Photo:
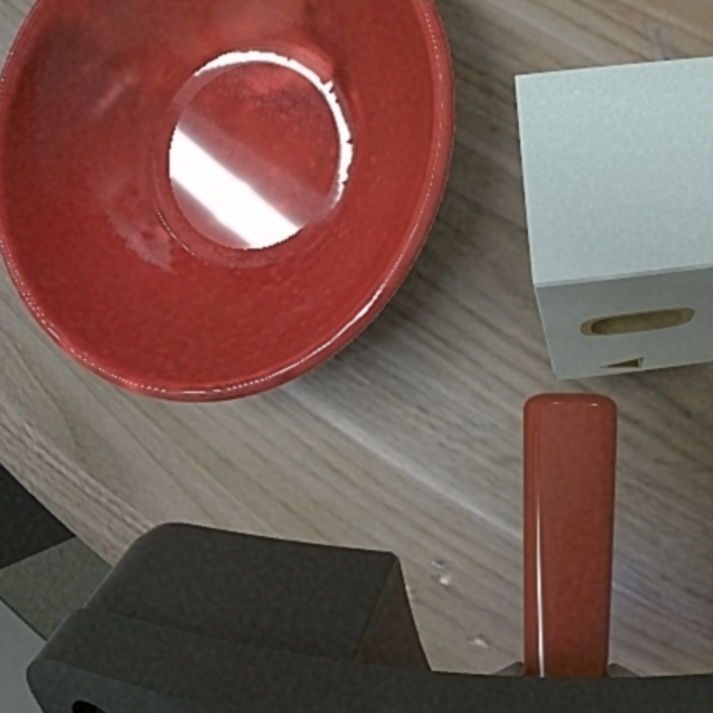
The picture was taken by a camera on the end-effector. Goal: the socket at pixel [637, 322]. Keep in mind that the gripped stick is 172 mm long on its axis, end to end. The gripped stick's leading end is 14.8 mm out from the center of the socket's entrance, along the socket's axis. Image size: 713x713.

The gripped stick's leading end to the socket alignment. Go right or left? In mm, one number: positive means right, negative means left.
16.4
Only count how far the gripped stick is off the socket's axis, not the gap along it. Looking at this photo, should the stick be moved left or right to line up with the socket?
It should be moved right.
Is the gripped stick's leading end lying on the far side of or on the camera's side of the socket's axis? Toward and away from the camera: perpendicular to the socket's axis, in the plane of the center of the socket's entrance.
Camera's side
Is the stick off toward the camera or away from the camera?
toward the camera
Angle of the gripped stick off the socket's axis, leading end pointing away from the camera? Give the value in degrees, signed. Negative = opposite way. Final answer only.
3
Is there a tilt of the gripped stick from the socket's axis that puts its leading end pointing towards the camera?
No
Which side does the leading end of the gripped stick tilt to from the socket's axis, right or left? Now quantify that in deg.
Right, 7 degrees
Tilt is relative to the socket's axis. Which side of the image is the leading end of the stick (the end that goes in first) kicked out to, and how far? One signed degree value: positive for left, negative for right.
-7°
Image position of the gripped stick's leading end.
[571, 394]
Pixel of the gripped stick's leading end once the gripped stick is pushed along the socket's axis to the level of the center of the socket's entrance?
[564, 328]
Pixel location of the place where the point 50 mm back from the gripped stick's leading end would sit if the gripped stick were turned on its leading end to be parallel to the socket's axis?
[596, 623]
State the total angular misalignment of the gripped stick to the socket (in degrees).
7 degrees
